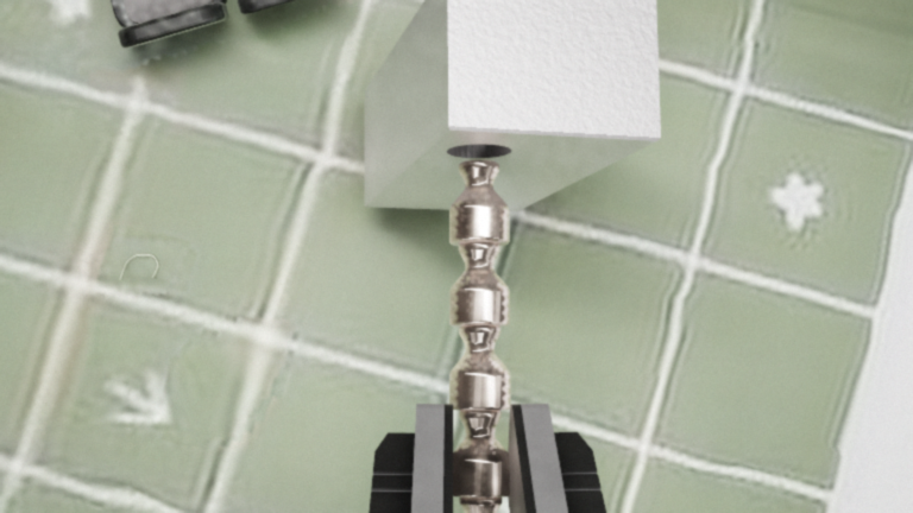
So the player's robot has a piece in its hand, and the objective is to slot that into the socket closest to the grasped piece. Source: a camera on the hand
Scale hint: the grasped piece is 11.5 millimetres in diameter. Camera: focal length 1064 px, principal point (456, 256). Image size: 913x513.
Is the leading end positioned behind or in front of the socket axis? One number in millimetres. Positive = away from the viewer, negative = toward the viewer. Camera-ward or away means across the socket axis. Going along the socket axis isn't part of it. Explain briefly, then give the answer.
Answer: Leading end at (479, 163), socket at (479, 151)
Gap along the axis ≈ 1.4 mm
Pushed straight in, it lands at (478, 156)
Its miss has a component of 5.1 px away from the viewer
Scale that way ≈ 1.11 px/mm
Offset = 5.1 / 1.11 = 4.6 mm
Answer: +4.6

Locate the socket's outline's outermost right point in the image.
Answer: (511, 150)

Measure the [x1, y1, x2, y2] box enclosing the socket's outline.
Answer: [446, 144, 511, 158]

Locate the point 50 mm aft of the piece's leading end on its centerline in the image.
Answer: (480, 423)

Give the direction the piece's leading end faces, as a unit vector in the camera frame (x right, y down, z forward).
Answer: [0.00, -0.99, 0.13]

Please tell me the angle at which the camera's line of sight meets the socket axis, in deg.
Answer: 78 deg

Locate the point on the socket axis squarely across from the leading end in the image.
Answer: (479, 158)
